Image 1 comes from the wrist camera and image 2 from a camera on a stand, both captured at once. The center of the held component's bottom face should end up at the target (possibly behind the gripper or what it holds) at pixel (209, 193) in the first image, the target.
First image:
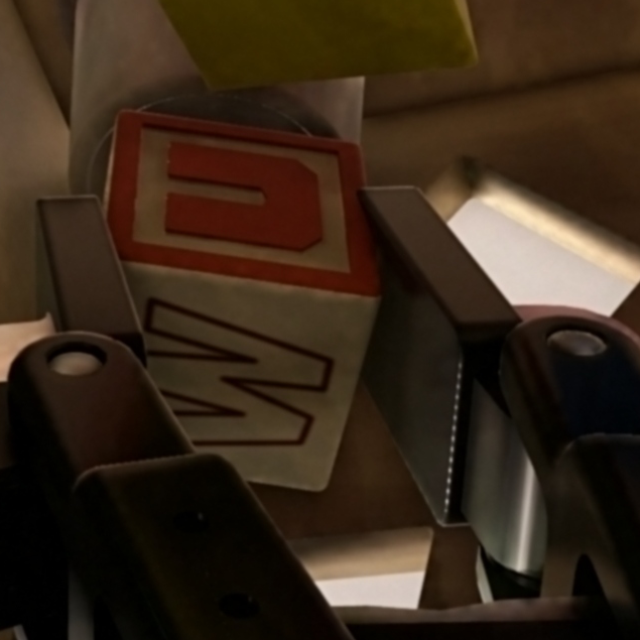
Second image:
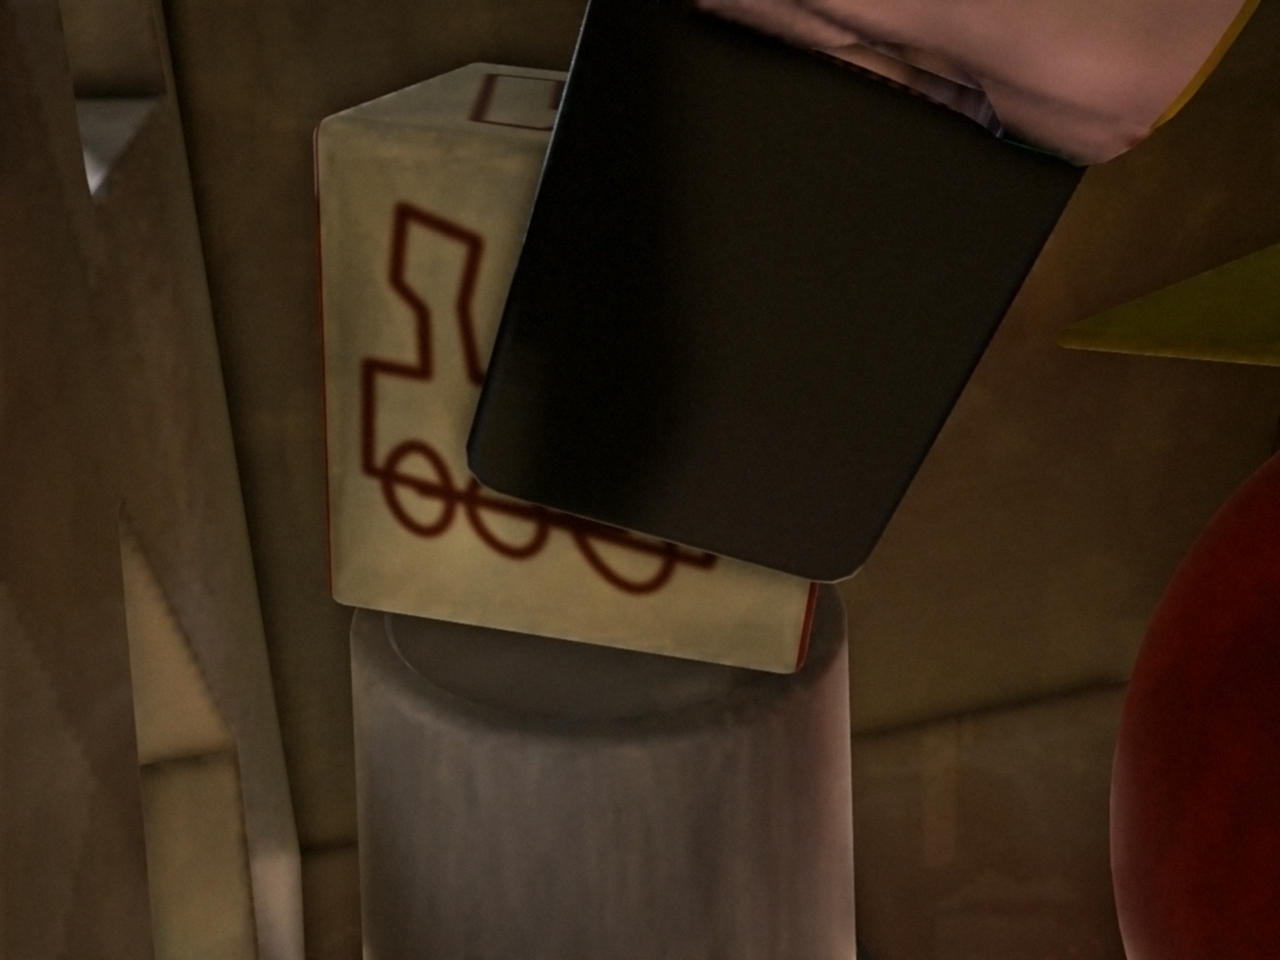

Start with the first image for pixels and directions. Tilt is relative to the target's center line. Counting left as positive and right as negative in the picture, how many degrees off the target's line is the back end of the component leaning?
-2°
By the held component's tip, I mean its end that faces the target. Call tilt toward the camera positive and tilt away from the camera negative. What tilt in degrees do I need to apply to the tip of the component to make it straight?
+6°
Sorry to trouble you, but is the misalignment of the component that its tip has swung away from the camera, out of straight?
Yes
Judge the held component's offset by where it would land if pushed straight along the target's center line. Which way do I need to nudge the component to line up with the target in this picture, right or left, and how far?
Left, 1.5 mm
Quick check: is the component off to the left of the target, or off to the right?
It's off to the right.
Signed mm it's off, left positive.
-1.5 mm
